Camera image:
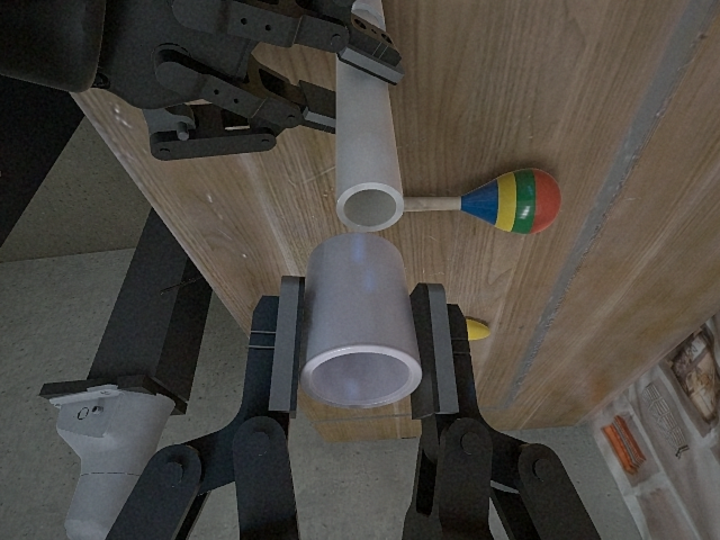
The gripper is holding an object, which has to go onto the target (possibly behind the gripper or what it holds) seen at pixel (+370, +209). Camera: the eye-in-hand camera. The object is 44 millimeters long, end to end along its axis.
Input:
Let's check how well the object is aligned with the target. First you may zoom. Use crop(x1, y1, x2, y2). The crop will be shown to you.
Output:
crop(190, 130, 530, 470)
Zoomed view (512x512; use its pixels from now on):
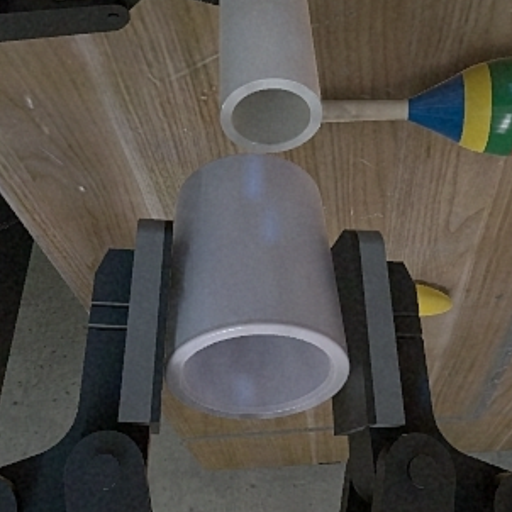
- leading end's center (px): (248, 207)
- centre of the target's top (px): (271, 118)
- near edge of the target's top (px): (270, 79)
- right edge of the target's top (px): (323, 115)
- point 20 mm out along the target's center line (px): (276, 178)
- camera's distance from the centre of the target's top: 16.0 cm
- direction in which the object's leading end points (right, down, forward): [-0.05, -0.71, 0.70]
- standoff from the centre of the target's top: 28.0 mm
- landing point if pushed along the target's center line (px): (245, 121)

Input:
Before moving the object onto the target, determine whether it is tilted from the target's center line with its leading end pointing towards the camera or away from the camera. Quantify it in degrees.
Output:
away, 8 degrees

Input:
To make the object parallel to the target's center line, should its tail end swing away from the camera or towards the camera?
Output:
away

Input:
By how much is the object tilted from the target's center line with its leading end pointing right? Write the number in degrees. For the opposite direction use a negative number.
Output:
-1

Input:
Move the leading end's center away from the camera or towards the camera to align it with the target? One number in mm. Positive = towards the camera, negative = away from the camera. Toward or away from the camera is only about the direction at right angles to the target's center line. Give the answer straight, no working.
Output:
0.4
